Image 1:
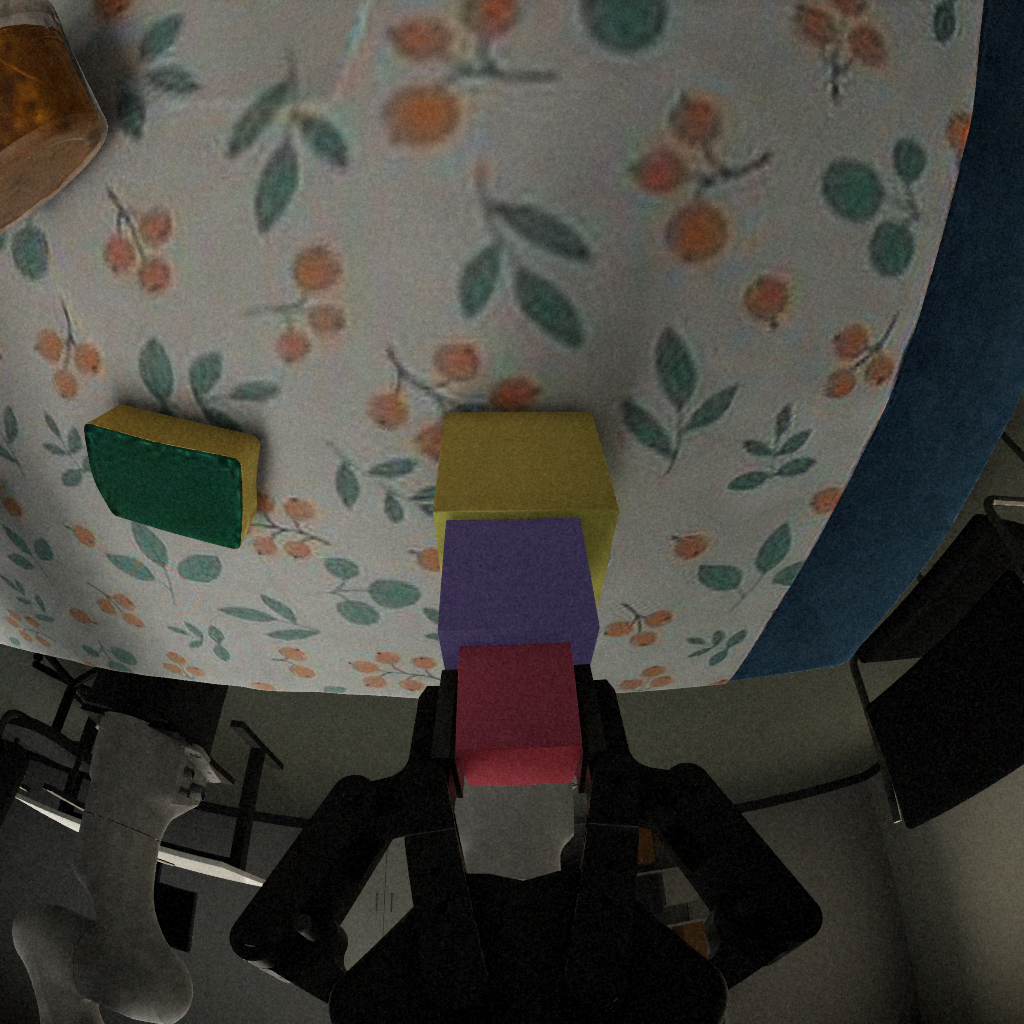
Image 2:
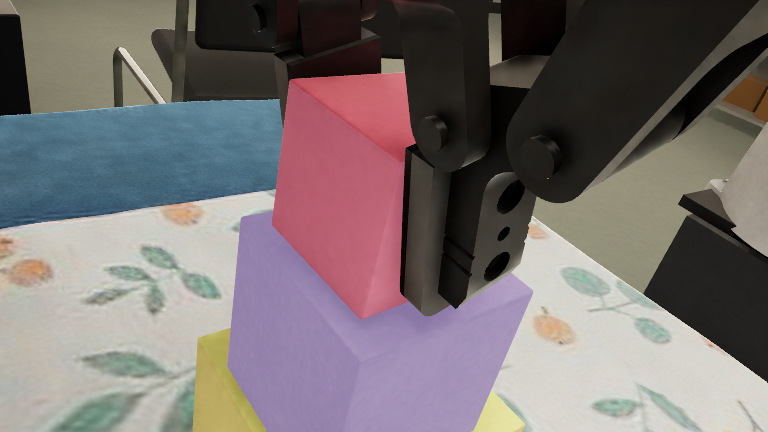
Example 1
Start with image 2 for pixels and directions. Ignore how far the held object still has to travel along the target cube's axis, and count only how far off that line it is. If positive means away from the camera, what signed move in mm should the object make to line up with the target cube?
+3.6 mm

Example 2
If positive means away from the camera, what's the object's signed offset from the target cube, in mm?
-3.6 mm

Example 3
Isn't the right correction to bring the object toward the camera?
No

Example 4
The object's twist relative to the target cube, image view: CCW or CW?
CCW

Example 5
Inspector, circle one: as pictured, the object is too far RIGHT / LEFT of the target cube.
Left

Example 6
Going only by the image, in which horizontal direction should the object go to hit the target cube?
Rightward

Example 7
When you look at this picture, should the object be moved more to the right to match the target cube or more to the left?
right
